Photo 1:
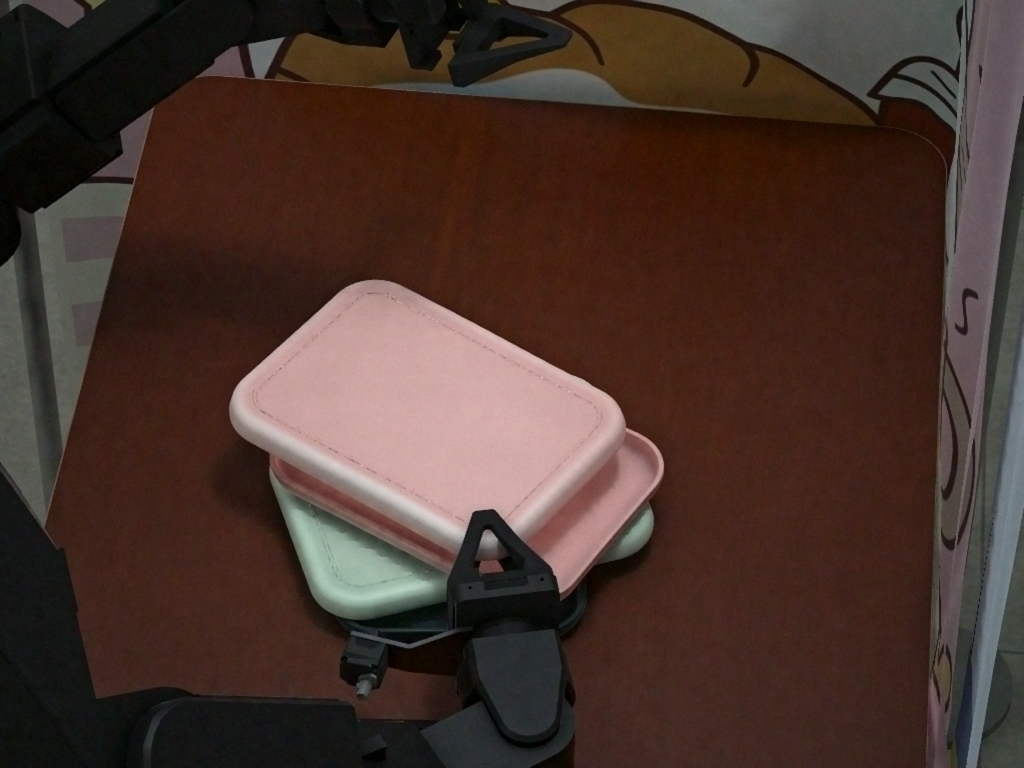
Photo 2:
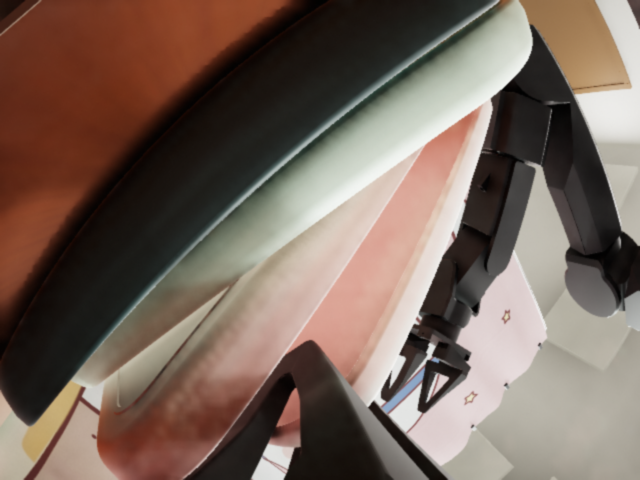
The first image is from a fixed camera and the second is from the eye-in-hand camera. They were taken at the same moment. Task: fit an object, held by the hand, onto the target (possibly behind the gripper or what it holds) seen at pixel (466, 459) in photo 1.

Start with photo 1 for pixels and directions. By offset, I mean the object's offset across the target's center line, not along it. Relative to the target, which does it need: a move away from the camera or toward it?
toward
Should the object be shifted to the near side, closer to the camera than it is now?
Yes
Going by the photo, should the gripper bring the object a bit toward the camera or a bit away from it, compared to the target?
A bit toward the camera, 17.5 mm.
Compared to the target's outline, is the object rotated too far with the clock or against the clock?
with
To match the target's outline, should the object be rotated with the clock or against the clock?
against
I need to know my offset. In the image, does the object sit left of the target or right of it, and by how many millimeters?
Left of it, 25.6 mm
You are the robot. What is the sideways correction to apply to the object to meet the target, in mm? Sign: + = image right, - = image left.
+25.6 mm
